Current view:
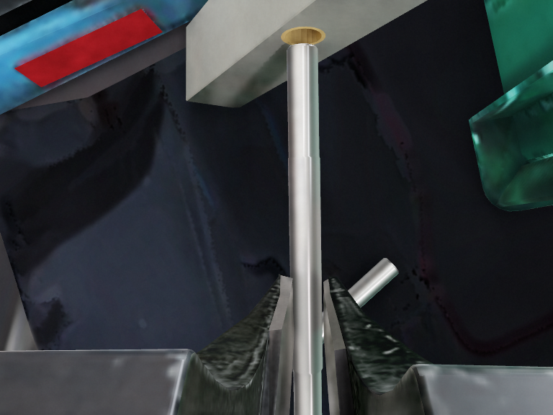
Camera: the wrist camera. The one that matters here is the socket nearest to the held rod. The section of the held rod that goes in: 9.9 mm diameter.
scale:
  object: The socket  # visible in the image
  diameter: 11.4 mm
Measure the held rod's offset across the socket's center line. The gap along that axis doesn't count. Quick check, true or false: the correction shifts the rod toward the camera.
True
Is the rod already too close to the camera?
No
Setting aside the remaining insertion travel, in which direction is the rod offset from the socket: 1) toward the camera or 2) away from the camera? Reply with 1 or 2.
2
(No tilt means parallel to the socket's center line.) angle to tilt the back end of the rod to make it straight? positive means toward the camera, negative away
+7°
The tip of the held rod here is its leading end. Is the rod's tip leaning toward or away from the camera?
It's leaning toward the camera.
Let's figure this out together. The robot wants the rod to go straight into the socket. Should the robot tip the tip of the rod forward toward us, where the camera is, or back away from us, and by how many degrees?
Back away from us, 7 degrees.
